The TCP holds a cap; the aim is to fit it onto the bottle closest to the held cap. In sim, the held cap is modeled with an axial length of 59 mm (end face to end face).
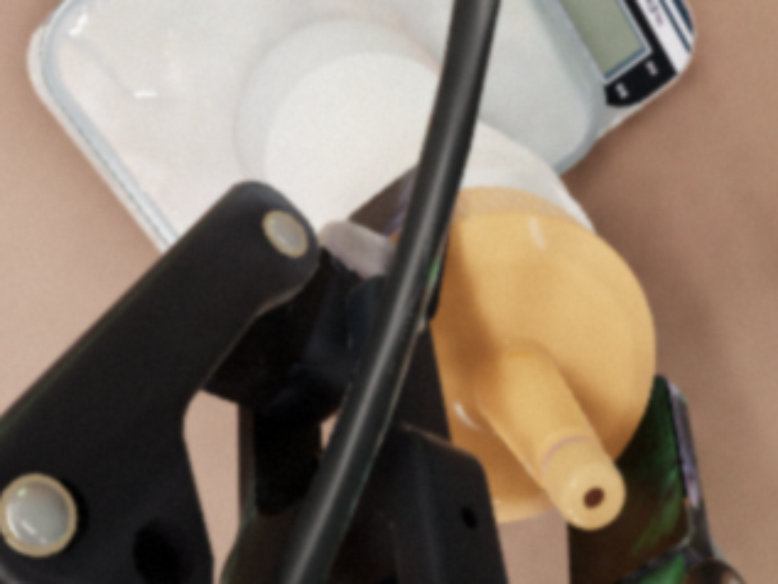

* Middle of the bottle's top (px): (467, 267)
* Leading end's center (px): (479, 331)
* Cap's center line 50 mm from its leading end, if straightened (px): (592, 478)
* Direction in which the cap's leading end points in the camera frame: [-0.23, -0.11, 0.97]
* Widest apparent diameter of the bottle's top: 253 px
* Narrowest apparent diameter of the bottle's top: 225 px
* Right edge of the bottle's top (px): (583, 254)
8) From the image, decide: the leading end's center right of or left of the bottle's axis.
Left
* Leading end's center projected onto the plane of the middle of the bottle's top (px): (444, 287)
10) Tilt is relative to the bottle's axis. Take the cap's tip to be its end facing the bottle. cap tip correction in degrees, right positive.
-4
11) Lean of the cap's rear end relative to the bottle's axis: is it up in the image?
Yes
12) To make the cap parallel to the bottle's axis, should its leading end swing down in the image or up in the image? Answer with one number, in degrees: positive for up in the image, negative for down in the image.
3
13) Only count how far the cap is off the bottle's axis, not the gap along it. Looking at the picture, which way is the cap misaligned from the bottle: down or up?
Down
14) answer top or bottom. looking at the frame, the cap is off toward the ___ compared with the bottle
bottom
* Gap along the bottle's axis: 22.4 mm
